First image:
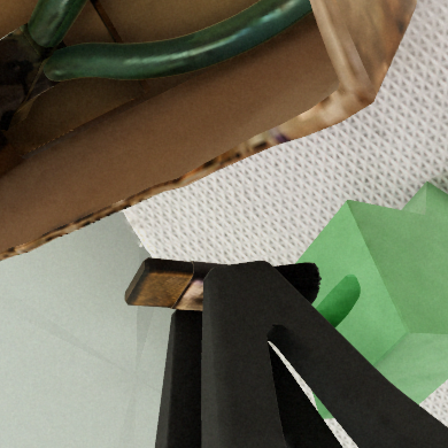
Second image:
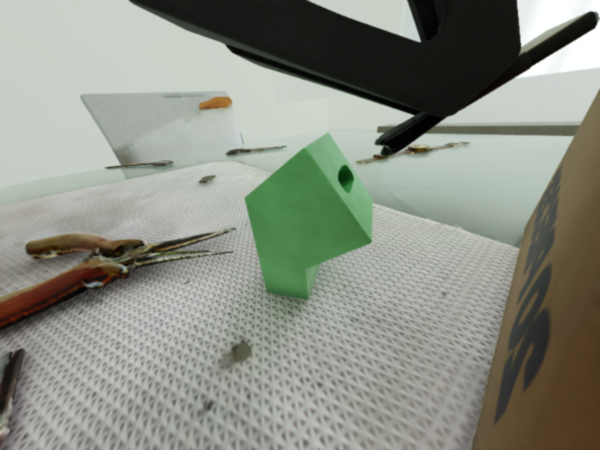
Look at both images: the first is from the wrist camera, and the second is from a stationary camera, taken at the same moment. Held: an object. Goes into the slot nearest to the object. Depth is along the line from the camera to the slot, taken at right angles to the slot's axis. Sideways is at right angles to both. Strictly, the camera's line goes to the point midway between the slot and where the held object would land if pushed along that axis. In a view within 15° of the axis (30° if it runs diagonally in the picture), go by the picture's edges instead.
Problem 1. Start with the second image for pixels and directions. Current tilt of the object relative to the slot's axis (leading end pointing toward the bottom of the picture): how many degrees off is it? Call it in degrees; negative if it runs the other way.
-1

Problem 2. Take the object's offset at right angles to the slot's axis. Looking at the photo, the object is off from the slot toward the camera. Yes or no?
Yes

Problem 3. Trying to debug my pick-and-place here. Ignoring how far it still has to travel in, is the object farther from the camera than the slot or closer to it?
Closer

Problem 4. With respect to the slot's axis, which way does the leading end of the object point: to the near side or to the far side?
near side

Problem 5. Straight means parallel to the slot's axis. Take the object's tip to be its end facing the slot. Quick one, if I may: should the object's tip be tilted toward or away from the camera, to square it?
Away
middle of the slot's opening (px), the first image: (333, 309)
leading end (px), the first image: (311, 295)
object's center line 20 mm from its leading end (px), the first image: (232, 289)
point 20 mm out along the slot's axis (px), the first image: (266, 304)
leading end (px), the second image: (377, 149)
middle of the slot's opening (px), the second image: (346, 177)
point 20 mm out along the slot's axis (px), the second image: (397, 144)
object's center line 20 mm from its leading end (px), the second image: (453, 101)
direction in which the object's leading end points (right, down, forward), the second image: [-0.76, 0.41, 0.50]
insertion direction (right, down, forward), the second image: [-0.73, 0.42, 0.54]
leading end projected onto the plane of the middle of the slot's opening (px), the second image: (336, 176)
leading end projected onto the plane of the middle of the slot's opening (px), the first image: (361, 299)

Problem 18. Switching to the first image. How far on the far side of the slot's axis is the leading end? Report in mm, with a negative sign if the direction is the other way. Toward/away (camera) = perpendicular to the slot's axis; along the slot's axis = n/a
-10

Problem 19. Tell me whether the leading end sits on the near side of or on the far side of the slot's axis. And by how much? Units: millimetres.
10 mm to the near side
